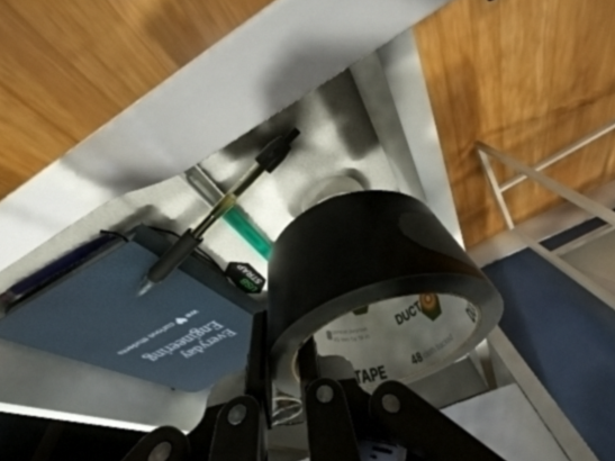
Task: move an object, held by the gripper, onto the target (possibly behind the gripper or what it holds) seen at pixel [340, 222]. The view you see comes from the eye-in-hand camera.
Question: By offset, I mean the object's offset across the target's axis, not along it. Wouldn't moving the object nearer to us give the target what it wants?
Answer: No
